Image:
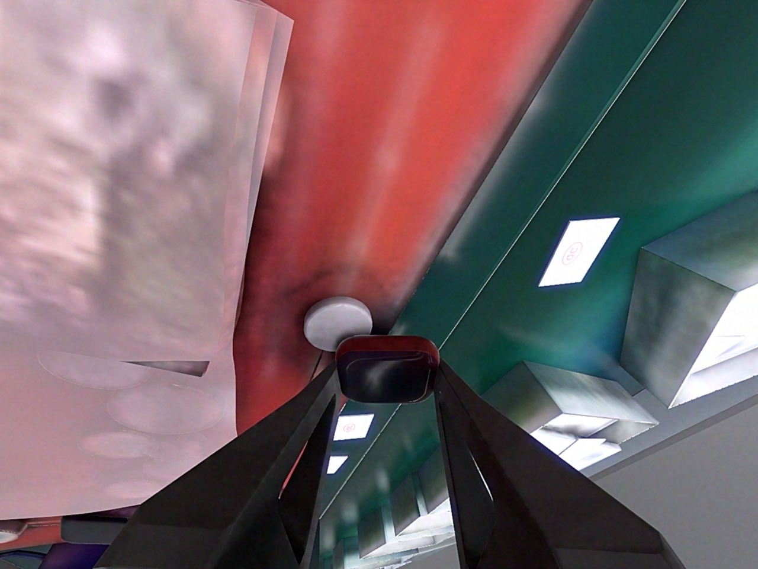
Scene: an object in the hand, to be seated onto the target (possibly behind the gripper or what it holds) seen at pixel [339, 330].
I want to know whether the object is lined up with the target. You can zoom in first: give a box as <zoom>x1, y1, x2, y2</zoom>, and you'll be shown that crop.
<zoom>190, 220, 460, 490</zoom>
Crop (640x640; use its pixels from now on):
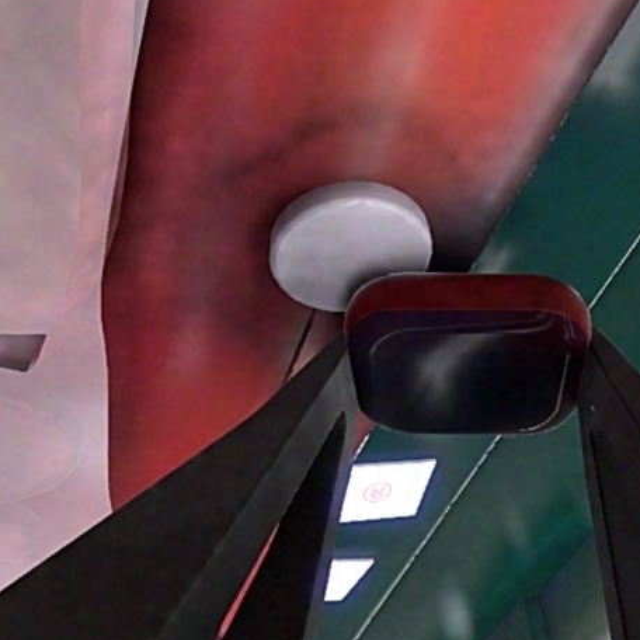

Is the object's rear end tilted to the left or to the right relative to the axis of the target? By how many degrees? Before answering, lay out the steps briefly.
Leading end at (466, 331)
10 mm back along its center line: (466, 376)
If it were straight, that would be at (477, 376)
The difference has a component of 10.7 px to the left
At about 5.46 px/mm, that's 10.7 / 5.46 = 2.0 mm
Its rear end leans asin(2.0 / 10) = 12° that way, so its leading end points to the right
Answer: 12 degrees left

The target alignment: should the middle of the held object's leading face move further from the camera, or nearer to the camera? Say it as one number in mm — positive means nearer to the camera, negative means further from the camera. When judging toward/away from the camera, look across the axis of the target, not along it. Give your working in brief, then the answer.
Leading end at (466, 331), target at (353, 261)
Gap along the axis ≈ 7.4 mm
Pushed straight on, it lands at (459, 301)
Its miss has a component of 58.0 px further from the camera
Scale that way ≈ 3.4 px/mm
Offset = 58.0 / 3.4 = 17.1 mm
Answer: 17.1

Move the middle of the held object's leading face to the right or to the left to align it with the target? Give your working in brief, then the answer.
Leading end at (466, 331), target at (353, 261)
Gap along the axis ≈ 7.4 mm
Pushed straight on, it lands at (459, 301)
Its miss has a component of 98.3 px to the right
Scale that way ≈ 5.13 px/mm
Offset = 98.3 / 5.13 = 19.2 mm
Answer: Left

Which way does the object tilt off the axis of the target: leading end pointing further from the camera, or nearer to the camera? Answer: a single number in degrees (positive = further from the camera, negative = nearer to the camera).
2

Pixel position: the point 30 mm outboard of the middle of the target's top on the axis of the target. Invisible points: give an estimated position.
(362, 414)

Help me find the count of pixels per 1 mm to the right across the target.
5.5

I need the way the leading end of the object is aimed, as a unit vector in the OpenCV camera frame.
[0.02, -0.58, 0.81]
